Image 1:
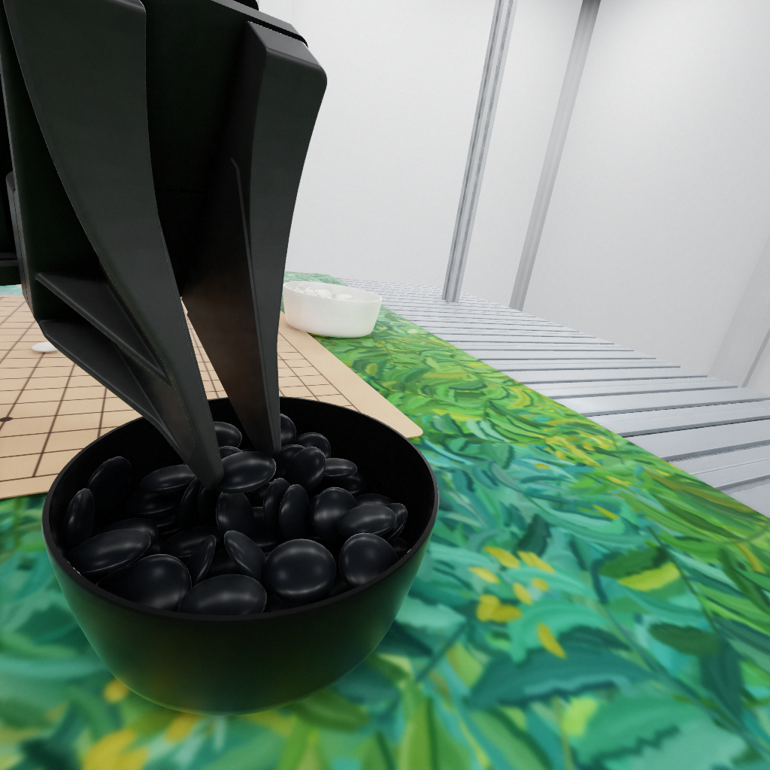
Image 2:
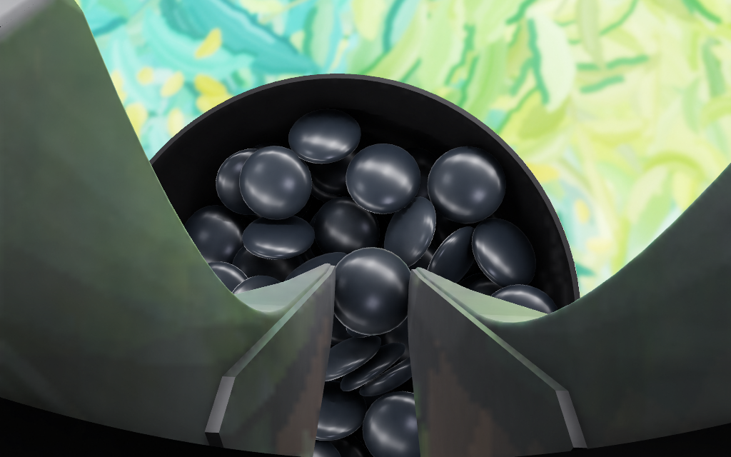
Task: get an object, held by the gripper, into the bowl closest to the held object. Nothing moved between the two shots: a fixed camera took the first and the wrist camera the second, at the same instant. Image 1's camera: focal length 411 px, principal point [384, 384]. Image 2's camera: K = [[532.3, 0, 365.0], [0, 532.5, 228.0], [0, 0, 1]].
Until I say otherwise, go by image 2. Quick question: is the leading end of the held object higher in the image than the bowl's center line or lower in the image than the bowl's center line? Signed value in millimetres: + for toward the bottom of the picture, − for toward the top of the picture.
-3.8
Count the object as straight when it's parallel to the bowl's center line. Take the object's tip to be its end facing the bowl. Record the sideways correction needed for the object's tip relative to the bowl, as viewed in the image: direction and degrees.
Right, 8°
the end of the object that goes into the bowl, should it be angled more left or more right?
right
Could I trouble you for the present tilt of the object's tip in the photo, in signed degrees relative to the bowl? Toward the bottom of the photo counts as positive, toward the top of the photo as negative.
-3°
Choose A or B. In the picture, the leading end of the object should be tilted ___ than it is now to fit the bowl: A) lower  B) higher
A
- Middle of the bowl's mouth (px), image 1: [266, 465]
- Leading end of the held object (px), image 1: [243, 474]
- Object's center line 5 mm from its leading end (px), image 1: [241, 462]
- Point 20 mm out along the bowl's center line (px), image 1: [268, 416]
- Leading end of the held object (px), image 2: [371, 290]
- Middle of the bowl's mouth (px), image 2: [325, 306]
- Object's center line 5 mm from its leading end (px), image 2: [372, 290]
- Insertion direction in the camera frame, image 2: [0.08, 0.17, 0.98]
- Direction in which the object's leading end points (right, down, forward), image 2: [-0.06, 0.11, 0.99]
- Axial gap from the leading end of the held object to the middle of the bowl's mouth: 3.0 mm
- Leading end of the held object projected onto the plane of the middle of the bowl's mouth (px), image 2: [372, 291]
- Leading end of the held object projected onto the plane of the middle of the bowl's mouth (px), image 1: [243, 482]
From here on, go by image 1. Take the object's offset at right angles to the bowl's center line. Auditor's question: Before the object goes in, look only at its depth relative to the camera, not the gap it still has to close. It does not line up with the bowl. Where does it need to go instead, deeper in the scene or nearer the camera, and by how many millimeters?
Deeper in the scene, 10.2 mm
